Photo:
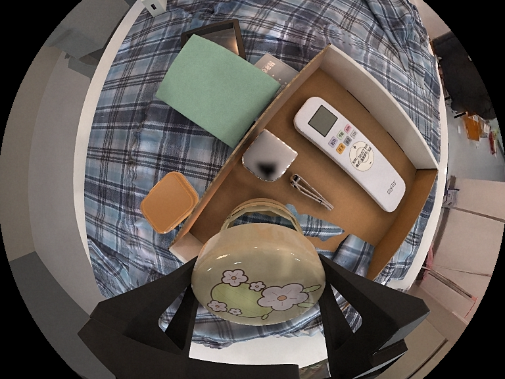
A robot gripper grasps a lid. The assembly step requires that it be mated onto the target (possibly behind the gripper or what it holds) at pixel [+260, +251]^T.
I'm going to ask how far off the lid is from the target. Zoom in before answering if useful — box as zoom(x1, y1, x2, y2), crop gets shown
zoom(200, 199, 380, 379)
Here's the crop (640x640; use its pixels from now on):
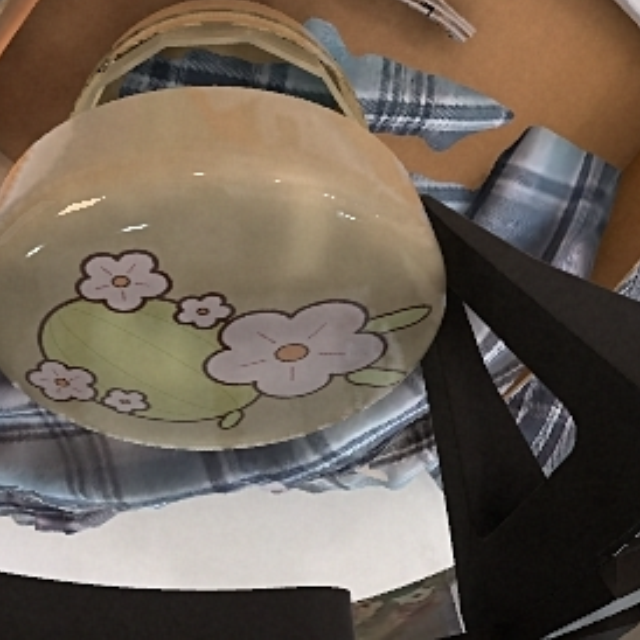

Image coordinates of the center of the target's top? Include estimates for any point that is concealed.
[216, 186]

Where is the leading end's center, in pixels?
[207, 269]

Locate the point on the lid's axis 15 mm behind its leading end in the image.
[208, 338]

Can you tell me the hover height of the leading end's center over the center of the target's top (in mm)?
32.2

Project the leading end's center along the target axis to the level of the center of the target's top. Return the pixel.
[211, 189]

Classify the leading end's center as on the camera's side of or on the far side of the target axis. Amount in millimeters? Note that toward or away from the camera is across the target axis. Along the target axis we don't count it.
0.7 mm to the far side

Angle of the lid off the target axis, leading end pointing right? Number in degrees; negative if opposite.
-2.1

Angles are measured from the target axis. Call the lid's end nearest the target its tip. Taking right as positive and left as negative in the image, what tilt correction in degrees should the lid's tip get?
2.1°

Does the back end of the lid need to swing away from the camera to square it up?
No

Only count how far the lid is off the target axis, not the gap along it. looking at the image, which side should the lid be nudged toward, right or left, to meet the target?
right

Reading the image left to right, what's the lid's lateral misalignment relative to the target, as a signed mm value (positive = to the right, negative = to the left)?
-1.1 mm
